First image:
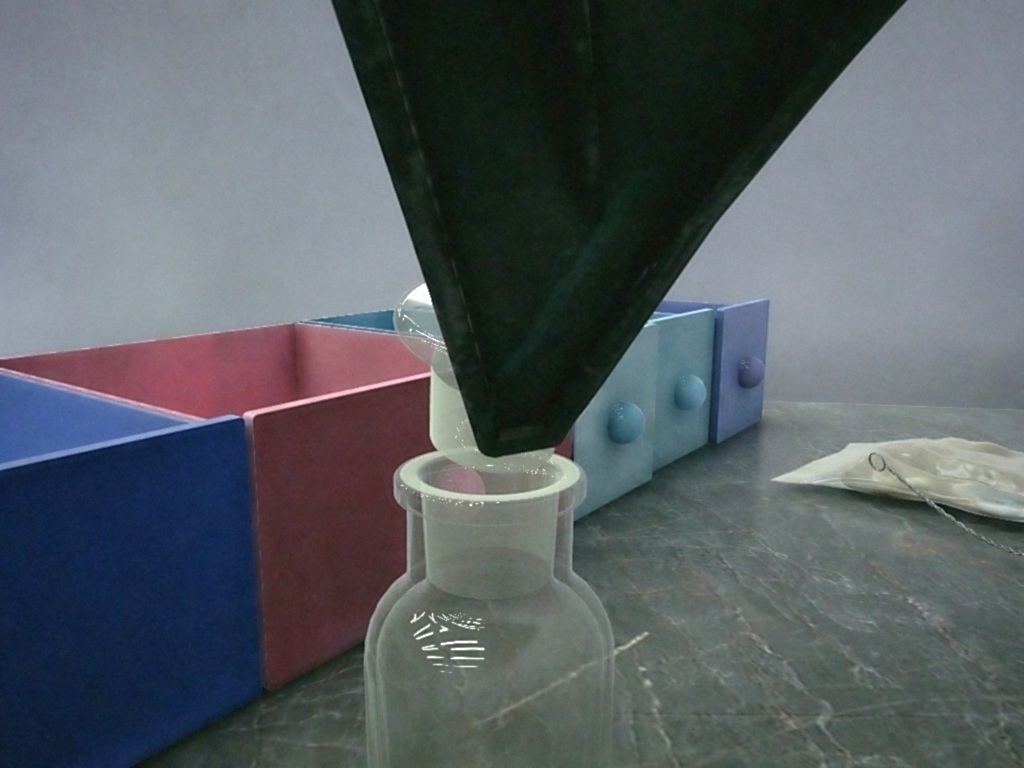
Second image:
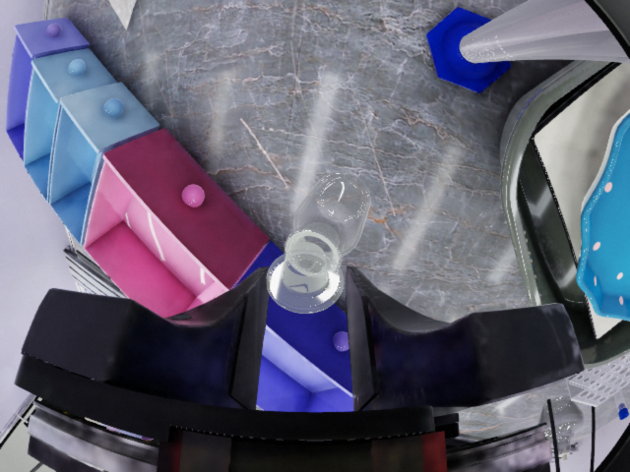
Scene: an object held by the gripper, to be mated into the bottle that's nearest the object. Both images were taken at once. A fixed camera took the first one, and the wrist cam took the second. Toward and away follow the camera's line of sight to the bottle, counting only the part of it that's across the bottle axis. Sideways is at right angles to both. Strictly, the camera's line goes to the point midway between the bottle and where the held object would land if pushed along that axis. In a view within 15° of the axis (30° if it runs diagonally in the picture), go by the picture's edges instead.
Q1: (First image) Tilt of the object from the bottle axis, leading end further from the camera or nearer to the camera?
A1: Further
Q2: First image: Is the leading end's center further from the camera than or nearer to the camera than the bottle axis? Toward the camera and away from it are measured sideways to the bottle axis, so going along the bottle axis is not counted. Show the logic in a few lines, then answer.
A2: The first image: leading end at [492, 437], bottle at [490, 471]
The second image: leading end at [305, 259], bottle at [312, 255]
Let g be the gap along the axis, d the offset away from the first image's camera, and s the offset to the right in the first image
s ≈ 0.4 mm
In the first image it looks 6.0 mm out along the axis: 0.95 g + 0.3 d = 6.0
In the second image it looks -2.0 mm across the axis (right is positive): -0.97 d - 0.26 s = -2.0
Solving: g = 5.7 mm, d = 2.0 mm
Final answer: Further
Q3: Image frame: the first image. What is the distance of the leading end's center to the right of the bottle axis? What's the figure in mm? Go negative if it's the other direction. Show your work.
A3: Leading end at [492, 437], bottle at [490, 471]
Gap along the axis ≈ 5.6 mm
Pushed straight in, it lands at [492, 467]
Its miss has a component of 2.2 px to the right
Scale that way ≈ 5.64 px/mm
Offset = 2.2 / 5.64 = 0.4 mm
Final answer: 0.4
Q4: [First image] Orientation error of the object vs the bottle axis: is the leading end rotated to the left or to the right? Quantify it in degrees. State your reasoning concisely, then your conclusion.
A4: Leading end at [492, 437]
10 mm back along its center line: [500, 388]
If it were straight, that would be at [492, 382]
The difference has a component of 7.2 px to the right
At about 5.77 px/mm, that's 7.2 / 5.77 = 1.2 mm
Its back end leans asin(1.2 / 10) = 7° that way, so its leading end points to the left
Final answer: Left, 7°
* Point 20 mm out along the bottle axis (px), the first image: [490, 359]
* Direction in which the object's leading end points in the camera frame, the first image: [-0.14, 0.87, 0.47]
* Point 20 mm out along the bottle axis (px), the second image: [300, 277]
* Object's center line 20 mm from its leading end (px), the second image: [305, 281]
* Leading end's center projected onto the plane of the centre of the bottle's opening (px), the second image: [308, 253]
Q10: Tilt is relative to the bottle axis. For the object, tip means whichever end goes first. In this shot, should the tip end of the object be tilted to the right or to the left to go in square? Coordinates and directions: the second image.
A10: It should be tilted to the right.
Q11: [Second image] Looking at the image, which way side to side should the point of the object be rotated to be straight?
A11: Right
